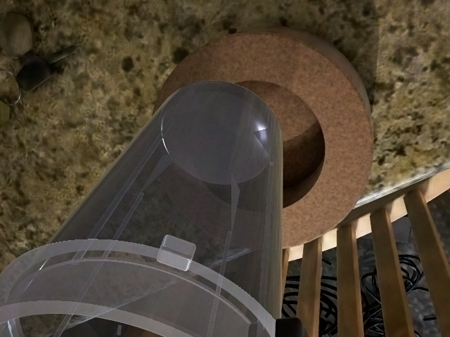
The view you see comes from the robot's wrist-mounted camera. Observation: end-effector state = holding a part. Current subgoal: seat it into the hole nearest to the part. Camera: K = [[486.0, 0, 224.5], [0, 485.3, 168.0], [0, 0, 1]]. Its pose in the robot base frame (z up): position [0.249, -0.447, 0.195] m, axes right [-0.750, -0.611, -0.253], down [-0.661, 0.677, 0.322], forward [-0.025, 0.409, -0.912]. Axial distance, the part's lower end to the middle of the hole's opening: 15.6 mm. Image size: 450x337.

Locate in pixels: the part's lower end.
[218, 138]
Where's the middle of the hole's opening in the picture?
[255, 149]
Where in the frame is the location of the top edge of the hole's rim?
[256, 80]
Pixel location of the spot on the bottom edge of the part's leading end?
[221, 188]
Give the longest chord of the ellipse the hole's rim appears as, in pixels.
137 px
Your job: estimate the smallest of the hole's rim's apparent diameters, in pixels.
128 px
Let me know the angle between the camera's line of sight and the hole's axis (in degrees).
20°
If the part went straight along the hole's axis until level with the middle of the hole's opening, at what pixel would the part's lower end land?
[225, 131]
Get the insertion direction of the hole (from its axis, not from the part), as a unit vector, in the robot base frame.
[0.00, 0.00, -1.00]
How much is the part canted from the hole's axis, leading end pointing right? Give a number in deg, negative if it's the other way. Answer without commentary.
-4
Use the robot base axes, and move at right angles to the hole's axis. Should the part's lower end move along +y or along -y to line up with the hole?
-y
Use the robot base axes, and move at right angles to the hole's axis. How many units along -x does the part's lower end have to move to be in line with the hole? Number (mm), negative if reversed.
20
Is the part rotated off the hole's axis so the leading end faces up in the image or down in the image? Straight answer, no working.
up
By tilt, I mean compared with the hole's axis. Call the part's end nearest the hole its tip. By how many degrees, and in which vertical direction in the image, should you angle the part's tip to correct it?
15° down
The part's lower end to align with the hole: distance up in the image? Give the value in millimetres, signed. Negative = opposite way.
-10
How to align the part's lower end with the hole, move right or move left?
right
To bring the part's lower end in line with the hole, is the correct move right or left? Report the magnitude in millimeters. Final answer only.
right, 18 mm
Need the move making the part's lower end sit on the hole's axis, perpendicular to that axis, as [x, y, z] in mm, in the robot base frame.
[-20.1, -3.9, 0.0]
